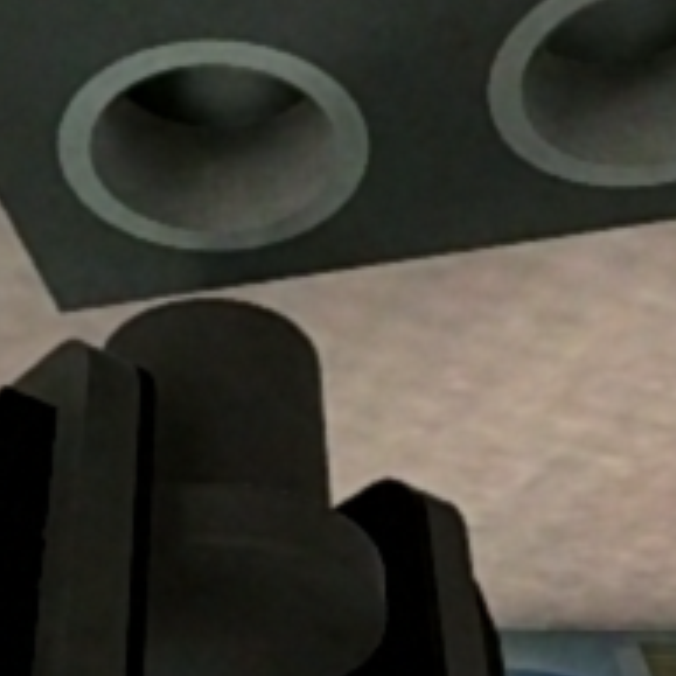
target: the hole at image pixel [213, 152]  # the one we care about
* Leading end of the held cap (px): (209, 357)
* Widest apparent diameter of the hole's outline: 249 px
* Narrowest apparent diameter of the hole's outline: 168 px
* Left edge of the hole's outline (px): (88, 150)
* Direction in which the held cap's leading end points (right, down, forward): [-0.01, -0.69, 0.72]
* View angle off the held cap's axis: 55.2 deg
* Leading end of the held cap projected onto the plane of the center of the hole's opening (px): (211, 255)
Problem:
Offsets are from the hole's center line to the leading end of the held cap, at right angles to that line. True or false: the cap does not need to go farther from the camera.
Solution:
True
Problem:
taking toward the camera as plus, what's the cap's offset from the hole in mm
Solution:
-15.5 mm
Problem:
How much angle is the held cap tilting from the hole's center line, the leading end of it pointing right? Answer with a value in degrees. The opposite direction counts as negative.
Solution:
-0.2
